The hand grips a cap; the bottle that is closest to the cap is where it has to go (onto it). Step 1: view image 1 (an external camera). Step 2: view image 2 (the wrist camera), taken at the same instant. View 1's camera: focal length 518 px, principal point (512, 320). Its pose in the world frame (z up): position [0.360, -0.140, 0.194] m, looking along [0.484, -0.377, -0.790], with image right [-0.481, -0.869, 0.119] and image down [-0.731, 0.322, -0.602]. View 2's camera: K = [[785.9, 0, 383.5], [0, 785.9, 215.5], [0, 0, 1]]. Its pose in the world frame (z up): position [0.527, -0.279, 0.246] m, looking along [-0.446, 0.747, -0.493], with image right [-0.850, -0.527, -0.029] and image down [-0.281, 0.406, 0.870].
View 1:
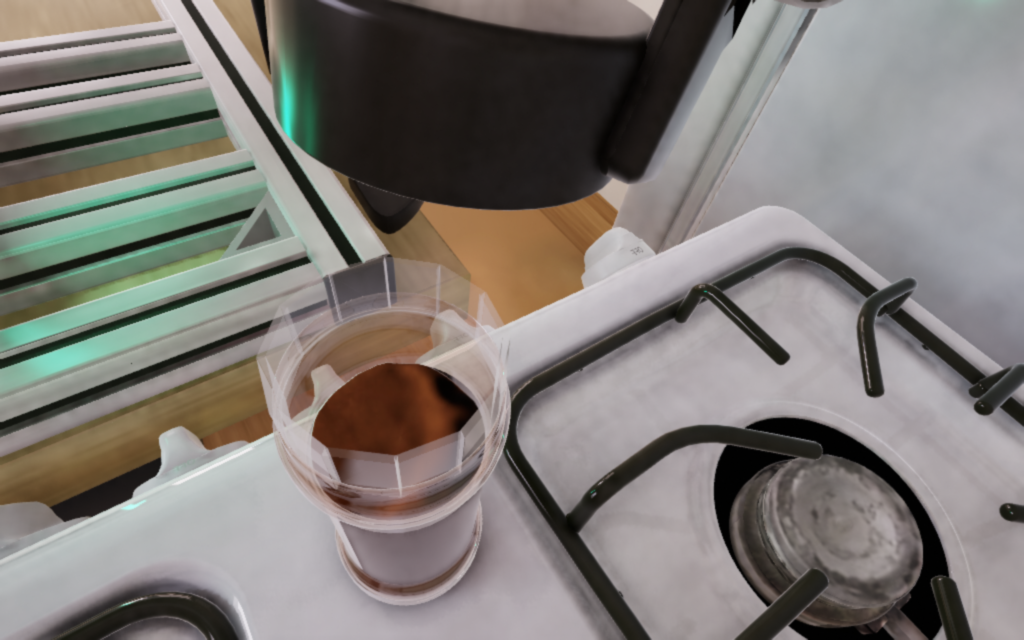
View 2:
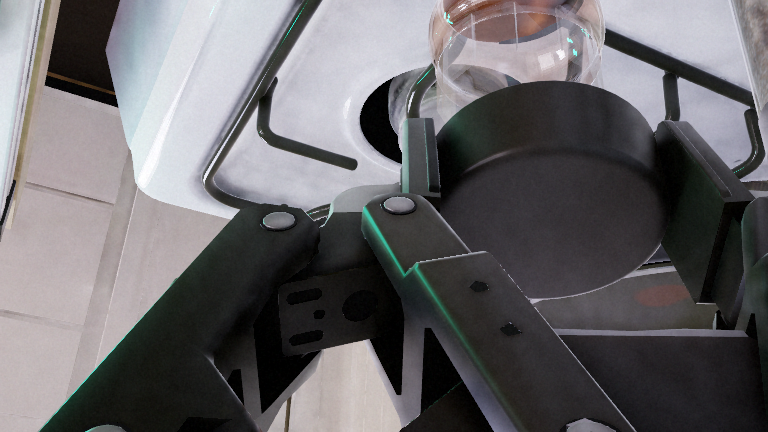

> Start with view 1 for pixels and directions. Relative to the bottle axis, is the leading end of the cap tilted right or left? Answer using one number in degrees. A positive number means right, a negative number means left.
-6
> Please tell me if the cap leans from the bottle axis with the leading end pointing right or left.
left
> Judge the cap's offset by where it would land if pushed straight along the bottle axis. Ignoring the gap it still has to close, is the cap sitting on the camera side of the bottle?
No
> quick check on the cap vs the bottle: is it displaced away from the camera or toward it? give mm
away from the camera, 16.9 mm
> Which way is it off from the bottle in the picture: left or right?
Right
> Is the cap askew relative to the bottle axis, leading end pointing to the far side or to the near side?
near side
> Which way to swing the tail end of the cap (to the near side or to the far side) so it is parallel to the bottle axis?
near side
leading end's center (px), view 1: (456, 122)
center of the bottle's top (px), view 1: (389, 345)
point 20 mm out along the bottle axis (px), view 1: (380, 269)
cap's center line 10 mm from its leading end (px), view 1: (465, 51)
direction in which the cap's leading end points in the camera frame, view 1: [-0.20, 0.73, 0.66]
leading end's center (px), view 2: (539, 167)
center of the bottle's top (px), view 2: (519, 103)
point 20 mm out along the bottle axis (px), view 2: (523, 166)
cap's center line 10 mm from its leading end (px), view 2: (543, 201)
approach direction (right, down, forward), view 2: [0.03, -0.87, 0.49]
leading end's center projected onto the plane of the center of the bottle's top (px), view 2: (529, 50)
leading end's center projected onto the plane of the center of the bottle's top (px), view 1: (450, 273)
